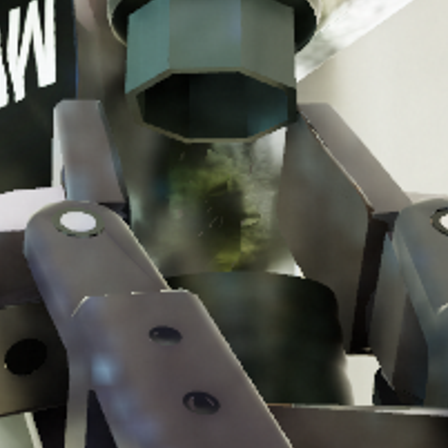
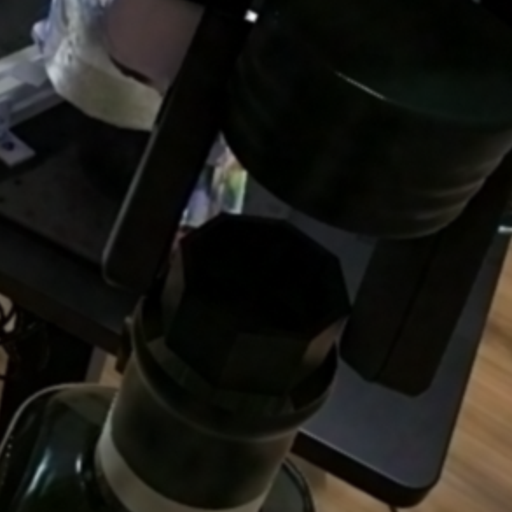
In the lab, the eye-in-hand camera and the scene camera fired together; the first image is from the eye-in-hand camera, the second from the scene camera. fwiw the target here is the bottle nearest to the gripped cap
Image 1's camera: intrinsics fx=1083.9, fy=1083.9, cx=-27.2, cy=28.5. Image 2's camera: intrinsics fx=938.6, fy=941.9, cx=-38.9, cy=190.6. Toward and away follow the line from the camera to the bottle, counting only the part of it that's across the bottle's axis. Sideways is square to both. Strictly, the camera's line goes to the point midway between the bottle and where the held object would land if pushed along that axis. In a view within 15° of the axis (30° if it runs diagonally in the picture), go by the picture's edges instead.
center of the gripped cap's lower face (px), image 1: [218, 306]
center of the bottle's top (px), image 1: [212, 107]
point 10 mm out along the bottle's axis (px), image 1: [212, 170]
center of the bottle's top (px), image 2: [264, 272]
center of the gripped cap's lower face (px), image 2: [338, 144]
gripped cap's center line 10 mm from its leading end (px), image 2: [377, 82]
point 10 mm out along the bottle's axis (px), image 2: [284, 224]
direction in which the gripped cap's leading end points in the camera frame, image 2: [-0.17, 0.69, 0.70]
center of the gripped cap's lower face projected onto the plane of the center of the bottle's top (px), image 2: [271, 294]
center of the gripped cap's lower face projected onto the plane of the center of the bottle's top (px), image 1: [218, 120]
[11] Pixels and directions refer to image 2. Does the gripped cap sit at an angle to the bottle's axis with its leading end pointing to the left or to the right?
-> left
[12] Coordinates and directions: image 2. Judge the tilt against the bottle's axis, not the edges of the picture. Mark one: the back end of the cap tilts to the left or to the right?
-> right
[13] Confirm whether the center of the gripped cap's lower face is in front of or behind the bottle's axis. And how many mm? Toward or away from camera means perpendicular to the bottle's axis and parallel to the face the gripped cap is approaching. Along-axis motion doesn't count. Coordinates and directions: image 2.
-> in front, 3.7 mm
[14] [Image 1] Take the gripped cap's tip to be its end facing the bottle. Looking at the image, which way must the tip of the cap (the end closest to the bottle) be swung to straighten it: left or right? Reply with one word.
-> right
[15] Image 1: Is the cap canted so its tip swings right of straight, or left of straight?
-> Left
